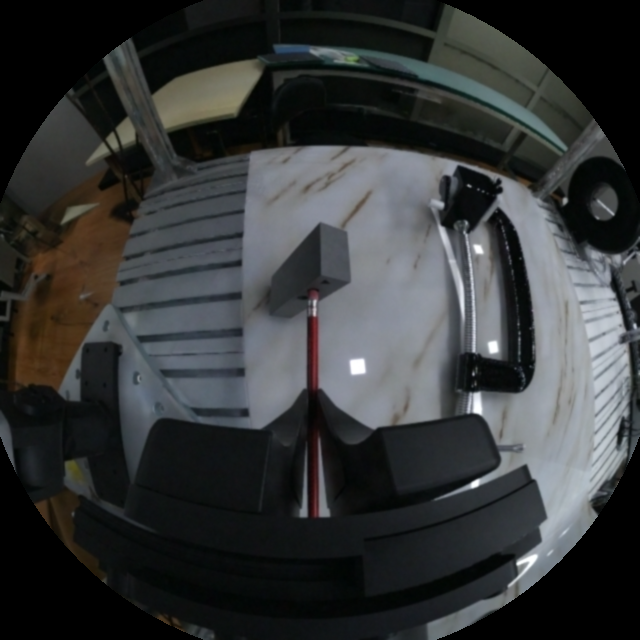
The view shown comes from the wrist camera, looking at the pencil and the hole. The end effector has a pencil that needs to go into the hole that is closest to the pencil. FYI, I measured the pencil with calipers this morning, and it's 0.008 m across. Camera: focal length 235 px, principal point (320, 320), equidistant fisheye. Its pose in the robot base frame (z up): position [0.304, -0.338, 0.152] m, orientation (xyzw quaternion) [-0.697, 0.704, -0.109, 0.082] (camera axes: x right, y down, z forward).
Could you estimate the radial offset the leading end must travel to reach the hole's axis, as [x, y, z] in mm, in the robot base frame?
[0.0, -0.2, 0.0]

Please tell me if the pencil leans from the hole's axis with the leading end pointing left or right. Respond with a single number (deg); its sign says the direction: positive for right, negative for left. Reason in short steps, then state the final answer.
Leading end at (312, 291)
50 mm back along its center line: (312, 363)
If it were straight, that would be at (313, 363)
The difference has a component of 0.8 px left
At about 1.55 px/mm, that's 0.8 / 1.55 = 0.5 mm
Its rear end leans asin(0.5 / 50) = 1° that way, so its leading end points right
Answer: 1

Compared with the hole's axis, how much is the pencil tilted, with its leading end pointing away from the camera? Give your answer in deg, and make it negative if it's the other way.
4

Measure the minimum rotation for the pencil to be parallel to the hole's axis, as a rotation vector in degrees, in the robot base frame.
[0, -4, 1]

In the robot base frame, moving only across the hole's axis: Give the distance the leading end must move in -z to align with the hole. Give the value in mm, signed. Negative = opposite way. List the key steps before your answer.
Move right ≈ 0.2 mm, along [0.00, -1.00, 0.01]
Move away from the camera ≈ 0.0 mm, along [0.00, -0.01, -1.00]
z: 0.2 × 0.01 + 0.0 × -1.0 = 0.0 mm
Answer: 0.0

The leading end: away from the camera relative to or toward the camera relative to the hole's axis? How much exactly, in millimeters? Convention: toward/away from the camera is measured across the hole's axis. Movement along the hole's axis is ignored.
0.0 mm

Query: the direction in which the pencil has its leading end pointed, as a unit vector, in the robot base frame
[1.00, -0.01, -0.07]
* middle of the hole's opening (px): (313, 290)
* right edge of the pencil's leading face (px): (317, 291)
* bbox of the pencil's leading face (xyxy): [307, 289, 317, 294]
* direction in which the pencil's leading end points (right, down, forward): [-0.01, -0.94, 0.33]

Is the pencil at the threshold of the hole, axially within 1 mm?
yes
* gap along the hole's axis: 0.9 mm
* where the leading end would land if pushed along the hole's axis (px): (312, 290)
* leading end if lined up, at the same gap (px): (313, 291)
